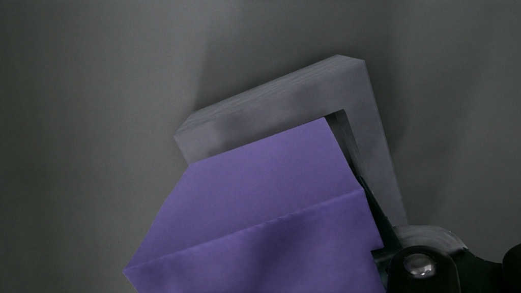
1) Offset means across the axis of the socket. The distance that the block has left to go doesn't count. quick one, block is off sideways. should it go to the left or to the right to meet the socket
to the right

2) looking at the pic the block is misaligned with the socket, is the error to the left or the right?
to the left

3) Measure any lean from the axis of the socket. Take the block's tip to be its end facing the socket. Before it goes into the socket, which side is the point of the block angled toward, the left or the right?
It's angled toward the right.

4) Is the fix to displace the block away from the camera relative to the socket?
Yes

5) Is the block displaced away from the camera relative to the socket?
No

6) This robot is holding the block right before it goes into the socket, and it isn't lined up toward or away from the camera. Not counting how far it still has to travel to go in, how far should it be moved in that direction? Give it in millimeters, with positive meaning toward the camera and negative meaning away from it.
-7 mm
